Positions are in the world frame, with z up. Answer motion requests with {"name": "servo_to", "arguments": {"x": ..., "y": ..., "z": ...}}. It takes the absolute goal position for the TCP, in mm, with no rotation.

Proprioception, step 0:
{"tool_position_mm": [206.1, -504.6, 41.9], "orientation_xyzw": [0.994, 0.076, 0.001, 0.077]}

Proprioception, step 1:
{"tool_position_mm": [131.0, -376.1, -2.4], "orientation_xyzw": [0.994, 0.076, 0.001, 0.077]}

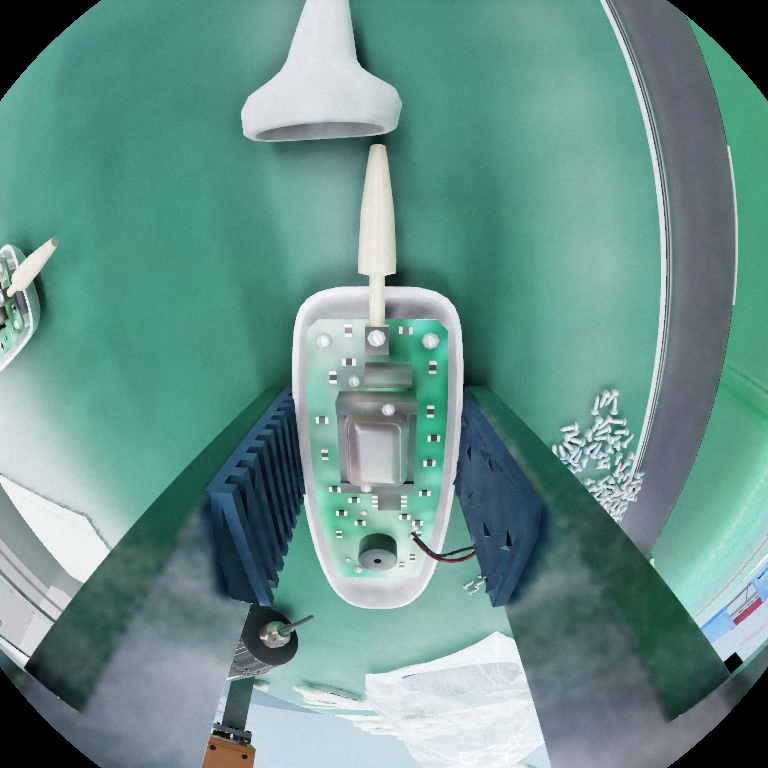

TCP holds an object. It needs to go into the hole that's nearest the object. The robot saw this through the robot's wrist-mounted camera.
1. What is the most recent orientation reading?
[0.994, 0.076, 0.001, 0.077]

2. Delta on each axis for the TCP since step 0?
[-75.1, 128.5, -44.3]
